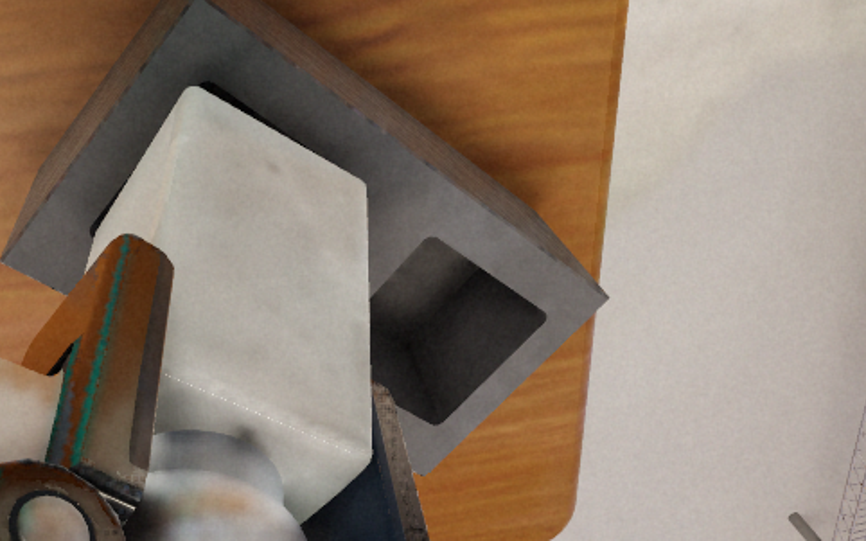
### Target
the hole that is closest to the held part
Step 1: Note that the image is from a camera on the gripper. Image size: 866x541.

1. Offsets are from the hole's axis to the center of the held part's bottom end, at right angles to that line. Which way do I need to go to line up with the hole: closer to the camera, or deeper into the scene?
Deeper into the scene.

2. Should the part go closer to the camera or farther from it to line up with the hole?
Farther

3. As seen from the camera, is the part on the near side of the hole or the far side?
near

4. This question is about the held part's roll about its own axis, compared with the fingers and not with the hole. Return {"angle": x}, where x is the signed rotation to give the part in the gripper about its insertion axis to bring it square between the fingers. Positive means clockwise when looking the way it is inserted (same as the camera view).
{"angle": 5.9}

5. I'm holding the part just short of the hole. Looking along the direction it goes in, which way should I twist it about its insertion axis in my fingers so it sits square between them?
Clockwise

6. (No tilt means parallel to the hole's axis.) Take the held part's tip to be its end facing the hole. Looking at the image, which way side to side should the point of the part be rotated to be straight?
Left

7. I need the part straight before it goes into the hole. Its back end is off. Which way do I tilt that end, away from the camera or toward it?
Toward the camera.

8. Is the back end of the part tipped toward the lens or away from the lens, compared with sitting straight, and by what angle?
Away from the lens, 3.6°

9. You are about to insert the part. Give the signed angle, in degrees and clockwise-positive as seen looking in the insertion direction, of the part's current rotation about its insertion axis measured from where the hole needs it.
-5.8°

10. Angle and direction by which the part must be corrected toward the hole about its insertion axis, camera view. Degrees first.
5.8° clockwise
